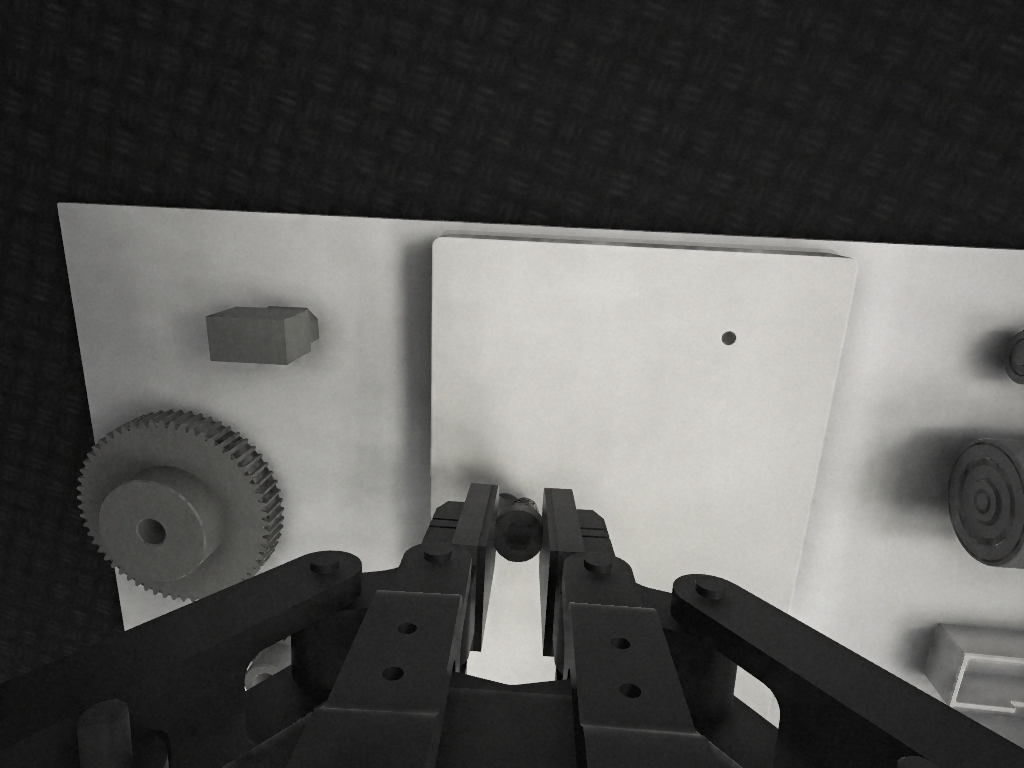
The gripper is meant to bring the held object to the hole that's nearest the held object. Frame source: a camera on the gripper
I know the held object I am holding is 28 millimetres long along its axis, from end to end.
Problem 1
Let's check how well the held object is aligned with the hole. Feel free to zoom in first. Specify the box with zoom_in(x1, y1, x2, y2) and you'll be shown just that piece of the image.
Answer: zoom_in(490, 480, 640, 630)
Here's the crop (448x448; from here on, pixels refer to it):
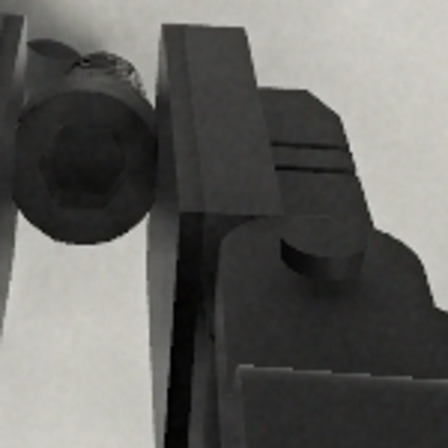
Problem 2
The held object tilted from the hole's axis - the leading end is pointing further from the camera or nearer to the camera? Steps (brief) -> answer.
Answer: Leading end at [102, 94]
20 mm back along its center line: [89, 144]
If it were straight, that would be at [83, 209]
The difference has a component of 59.6 px nearer to the camera
At about 10.71 px/mm, that's 59.6 / 10.71 = 5.6 mm
Its back end leans asin(5.6 / 20) = 16° that way, so its leading end points further from the camera
Answer: Further
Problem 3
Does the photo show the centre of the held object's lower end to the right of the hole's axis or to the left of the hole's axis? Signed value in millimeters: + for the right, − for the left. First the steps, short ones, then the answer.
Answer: Leading end at [102, 94], hole at [44, 83]
Gap along the axis ≈ 4.0 mm
Pushed straight in, it lands at [105, 74]
Its miss has a component of 57.6 px to the right
Scale that way ≈ 10.52 px/mm
Offset = 57.6 / 10.52 = 5.5 mm
Answer: +5.5
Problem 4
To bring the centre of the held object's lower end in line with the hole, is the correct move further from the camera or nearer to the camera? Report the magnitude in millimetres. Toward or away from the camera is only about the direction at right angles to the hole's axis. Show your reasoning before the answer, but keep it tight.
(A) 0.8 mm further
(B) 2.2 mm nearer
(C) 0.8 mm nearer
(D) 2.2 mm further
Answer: Leading end at [102, 94], hole at [44, 83]
Gap along the axis ≈ 4.0 mm
Pushed straight in, it lands at [105, 74]
Its miss has a component of 20.9 px nearer to the camera
Scale that way ≈ 9.45 px/mm
Offset = 20.9 / 9.45 = 2.2 mm
Answer: D
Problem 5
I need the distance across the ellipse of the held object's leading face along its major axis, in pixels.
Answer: 86 px
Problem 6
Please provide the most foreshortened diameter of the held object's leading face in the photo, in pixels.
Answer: 84 px
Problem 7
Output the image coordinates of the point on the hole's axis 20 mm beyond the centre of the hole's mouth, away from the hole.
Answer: [19, 193]
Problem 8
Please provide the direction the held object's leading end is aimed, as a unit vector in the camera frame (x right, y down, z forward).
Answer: [0.07, -0.01, 1.00]
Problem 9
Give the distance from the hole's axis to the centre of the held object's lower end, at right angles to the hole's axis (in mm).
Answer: 5.9 mm
